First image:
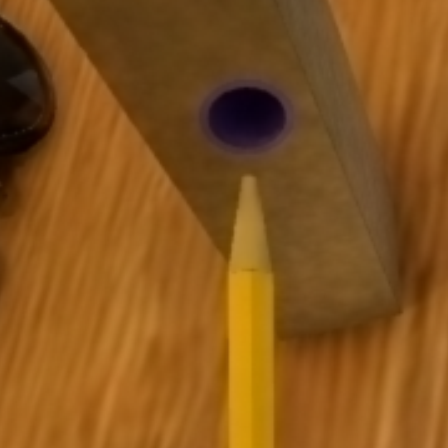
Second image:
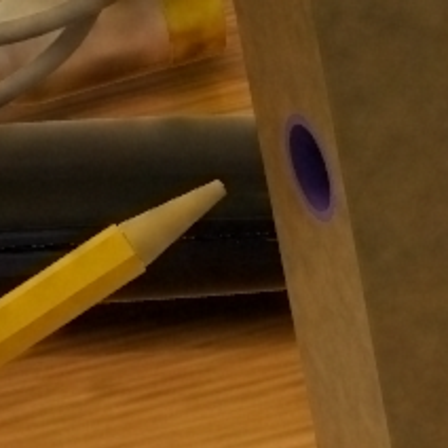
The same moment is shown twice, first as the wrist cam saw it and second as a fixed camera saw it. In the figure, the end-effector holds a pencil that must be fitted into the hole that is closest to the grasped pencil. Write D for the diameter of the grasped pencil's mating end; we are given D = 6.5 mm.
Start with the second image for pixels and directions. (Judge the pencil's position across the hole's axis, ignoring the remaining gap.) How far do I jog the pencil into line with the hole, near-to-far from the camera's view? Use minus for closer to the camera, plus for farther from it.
+1.4 mm
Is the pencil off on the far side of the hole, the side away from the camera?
No
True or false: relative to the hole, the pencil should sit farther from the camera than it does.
True
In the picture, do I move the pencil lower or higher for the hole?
Move it lower in the picture.
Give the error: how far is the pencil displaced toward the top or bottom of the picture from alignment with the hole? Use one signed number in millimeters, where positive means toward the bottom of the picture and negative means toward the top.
-1.2 mm
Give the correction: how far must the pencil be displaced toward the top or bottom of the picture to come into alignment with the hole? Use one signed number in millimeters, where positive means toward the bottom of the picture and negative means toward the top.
+1.2 mm
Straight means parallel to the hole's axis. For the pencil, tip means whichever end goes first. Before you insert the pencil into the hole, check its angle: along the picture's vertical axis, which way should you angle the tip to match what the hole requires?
Down
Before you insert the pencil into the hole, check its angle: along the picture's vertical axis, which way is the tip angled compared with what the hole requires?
Up
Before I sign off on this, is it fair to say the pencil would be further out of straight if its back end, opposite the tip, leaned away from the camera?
Yes
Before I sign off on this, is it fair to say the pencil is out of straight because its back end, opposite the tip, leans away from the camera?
Yes
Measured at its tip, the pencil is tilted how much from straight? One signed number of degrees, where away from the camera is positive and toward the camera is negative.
-15.3°
